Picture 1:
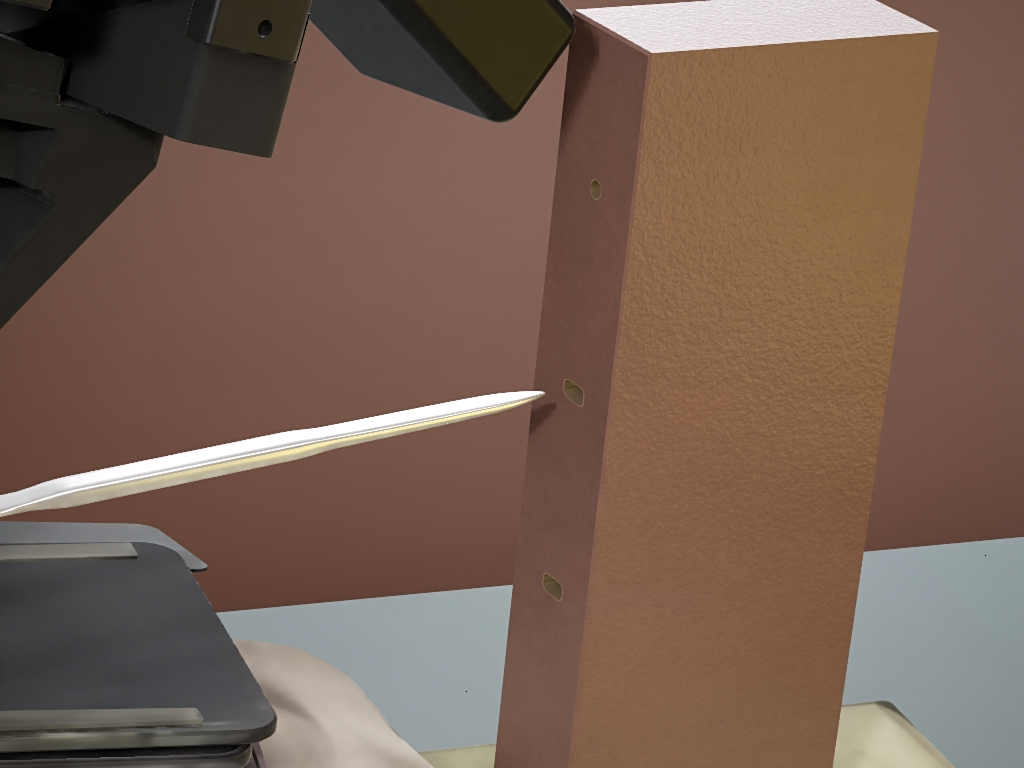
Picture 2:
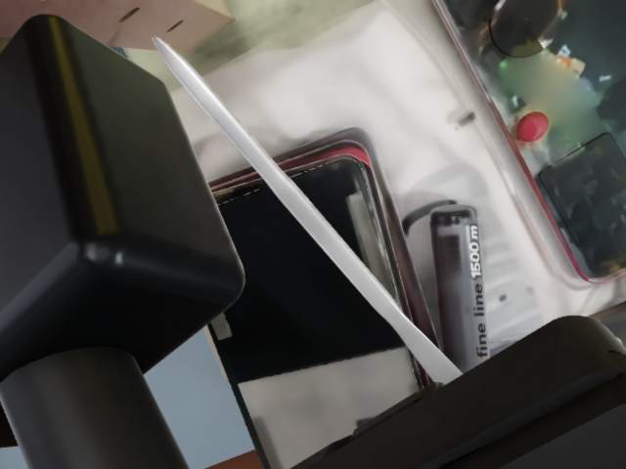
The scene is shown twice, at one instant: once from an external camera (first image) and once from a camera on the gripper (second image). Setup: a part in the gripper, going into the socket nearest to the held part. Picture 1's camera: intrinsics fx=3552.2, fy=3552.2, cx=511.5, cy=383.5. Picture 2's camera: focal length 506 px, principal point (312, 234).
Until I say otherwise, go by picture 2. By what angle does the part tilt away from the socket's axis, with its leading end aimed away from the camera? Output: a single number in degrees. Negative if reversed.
+2
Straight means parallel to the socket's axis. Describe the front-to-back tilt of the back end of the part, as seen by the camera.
Leaning toward the camera
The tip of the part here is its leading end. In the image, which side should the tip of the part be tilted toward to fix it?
Right
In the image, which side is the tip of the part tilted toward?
Left
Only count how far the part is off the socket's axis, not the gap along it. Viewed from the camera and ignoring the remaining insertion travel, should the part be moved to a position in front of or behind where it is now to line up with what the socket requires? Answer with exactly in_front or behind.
behind
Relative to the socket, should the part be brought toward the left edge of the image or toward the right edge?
It should be brought toward the left edge.
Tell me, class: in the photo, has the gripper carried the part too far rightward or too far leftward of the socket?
It has carried it too far rightward.
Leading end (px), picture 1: (544, 392)
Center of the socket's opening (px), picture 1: (573, 392)
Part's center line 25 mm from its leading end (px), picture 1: (428, 417)
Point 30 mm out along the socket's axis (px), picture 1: (424, 412)
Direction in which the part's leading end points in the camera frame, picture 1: [0.79, -0.16, 0.59]
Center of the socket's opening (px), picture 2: (129, 14)
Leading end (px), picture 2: (152, 35)
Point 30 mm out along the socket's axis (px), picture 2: (197, 115)
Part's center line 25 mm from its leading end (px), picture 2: (218, 112)
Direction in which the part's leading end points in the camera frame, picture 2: [-0.64, -0.74, -0.21]
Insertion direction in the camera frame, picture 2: [-0.53, -0.81, -0.24]
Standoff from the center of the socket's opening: 7.9 mm
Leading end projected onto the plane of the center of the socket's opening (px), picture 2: (133, 7)
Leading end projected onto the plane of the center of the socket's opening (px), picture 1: (582, 387)
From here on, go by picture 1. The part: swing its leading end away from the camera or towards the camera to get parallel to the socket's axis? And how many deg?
Towards, 7°
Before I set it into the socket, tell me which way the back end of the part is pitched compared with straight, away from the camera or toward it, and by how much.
Toward the camera by 7°
